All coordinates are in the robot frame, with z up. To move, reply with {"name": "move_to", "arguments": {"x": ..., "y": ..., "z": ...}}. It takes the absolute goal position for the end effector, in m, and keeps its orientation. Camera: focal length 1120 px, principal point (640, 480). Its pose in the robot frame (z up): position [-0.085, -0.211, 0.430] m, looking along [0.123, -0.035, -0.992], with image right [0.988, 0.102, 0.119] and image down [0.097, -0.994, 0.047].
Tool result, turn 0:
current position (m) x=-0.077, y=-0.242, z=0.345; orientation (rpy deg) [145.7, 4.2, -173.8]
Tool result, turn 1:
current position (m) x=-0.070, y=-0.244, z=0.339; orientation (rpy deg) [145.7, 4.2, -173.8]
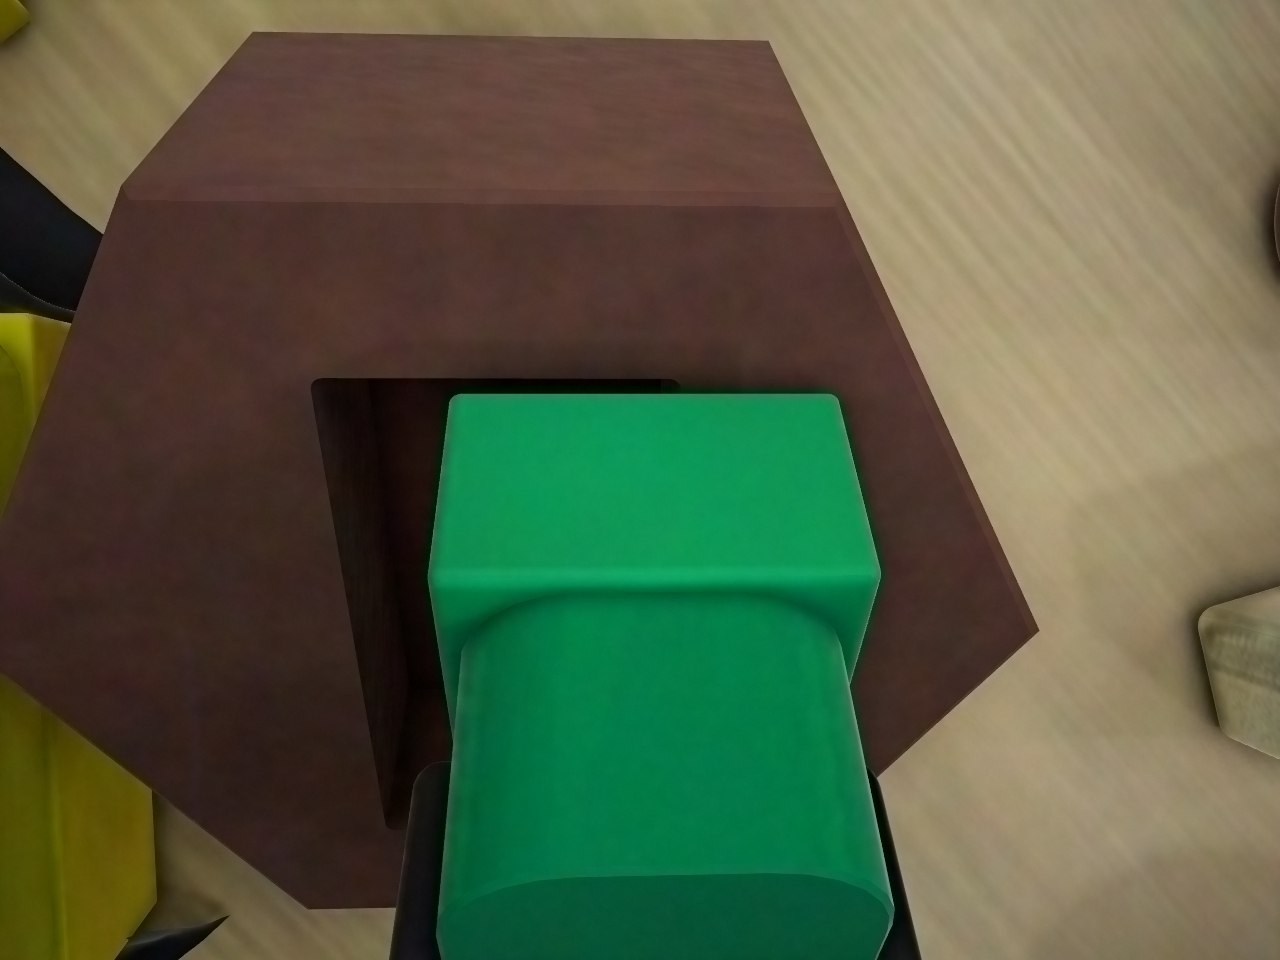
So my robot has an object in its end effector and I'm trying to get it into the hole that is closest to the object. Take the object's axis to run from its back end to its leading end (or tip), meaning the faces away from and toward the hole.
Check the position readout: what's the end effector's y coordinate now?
-0.244
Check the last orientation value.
[145.7, 4.2, -173.8]
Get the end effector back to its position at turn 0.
{"name": "move_to", "arguments": {"x": -0.077, "y": -0.242, "z": 0.345}}
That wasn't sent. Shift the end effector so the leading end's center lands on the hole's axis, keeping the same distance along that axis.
{"name": "move_to", "arguments": {"x": -0.082, "y": -0.251, "z": 0.334}}
